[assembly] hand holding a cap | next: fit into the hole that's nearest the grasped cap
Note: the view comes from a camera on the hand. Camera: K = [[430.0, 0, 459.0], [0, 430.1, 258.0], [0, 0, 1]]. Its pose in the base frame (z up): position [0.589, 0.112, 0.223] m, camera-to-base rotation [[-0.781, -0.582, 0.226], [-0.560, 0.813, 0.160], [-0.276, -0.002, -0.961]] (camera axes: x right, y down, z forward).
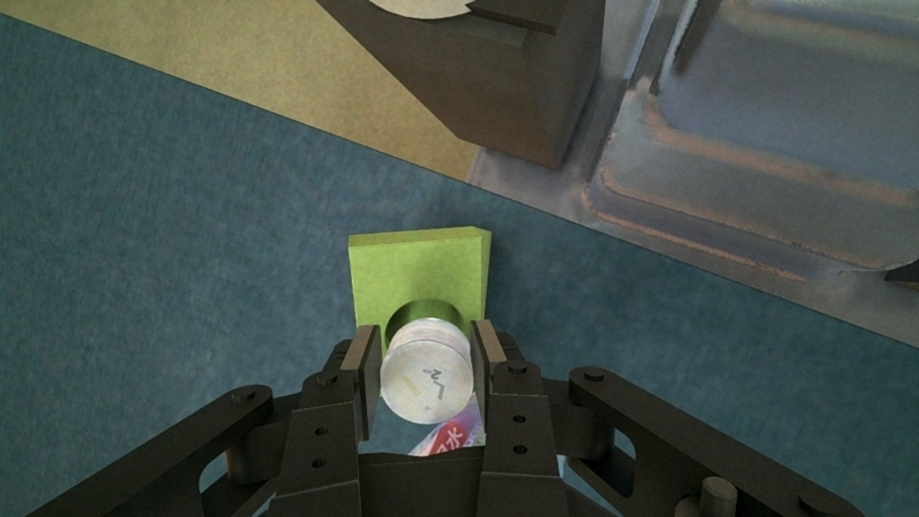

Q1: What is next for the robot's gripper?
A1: Tilt the cap's tail end 11 degrees to the right and 9 degrees further from the camera, pivoting on its leading end. Shift the cap 0.6 mm to the right and 1.7 mm nearer to the camera. Then slide it straight in.
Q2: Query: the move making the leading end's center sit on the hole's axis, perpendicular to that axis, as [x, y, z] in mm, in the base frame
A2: [0.7, -1.6, 0.5]
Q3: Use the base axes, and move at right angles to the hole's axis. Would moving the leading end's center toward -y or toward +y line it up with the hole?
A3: -y
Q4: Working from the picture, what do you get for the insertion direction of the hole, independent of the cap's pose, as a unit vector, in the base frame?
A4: [0.57, 0.00, -0.82]
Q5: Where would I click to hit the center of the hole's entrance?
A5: (425, 334)
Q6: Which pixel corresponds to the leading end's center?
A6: (430, 355)
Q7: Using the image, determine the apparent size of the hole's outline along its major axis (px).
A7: 82 px
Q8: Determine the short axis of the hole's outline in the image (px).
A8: 71 px
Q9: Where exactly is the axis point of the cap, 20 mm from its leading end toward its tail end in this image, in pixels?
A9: (426, 382)
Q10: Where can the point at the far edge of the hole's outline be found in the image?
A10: (435, 367)
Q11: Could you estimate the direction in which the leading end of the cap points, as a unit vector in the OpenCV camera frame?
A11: [0.00, -0.24, 0.97]
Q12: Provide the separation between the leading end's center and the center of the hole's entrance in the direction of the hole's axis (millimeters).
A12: 13.5 mm
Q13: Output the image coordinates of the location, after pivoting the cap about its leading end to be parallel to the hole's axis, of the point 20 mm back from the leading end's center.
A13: (439, 386)
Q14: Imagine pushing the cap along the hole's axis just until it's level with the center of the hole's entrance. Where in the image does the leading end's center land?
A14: (425, 338)
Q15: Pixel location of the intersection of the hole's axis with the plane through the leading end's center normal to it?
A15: (430, 351)
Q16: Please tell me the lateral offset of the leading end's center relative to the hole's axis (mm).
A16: 1.8 mm
